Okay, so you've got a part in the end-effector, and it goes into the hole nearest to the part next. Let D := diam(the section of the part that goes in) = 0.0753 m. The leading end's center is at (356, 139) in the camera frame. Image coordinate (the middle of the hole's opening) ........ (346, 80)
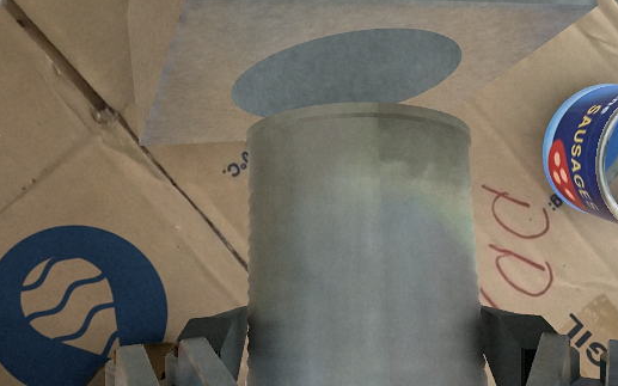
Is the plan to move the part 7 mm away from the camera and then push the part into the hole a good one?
Not yet. That move goes the wrong way. Tilt the part's back end 9° right, pivoting on its leading end. Move the part 7 mm towards the camera. Then push it straight in.
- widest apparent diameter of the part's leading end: 225 px
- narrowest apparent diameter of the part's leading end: 65 px
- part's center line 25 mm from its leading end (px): (358, 211)
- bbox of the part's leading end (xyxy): [245, 102, 470, 166]
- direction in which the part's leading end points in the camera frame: [0.00, -0.96, 0.28]
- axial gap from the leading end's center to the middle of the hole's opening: 19 mm
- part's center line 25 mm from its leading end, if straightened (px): (370, 211)
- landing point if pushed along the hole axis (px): (347, 88)
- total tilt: 9°
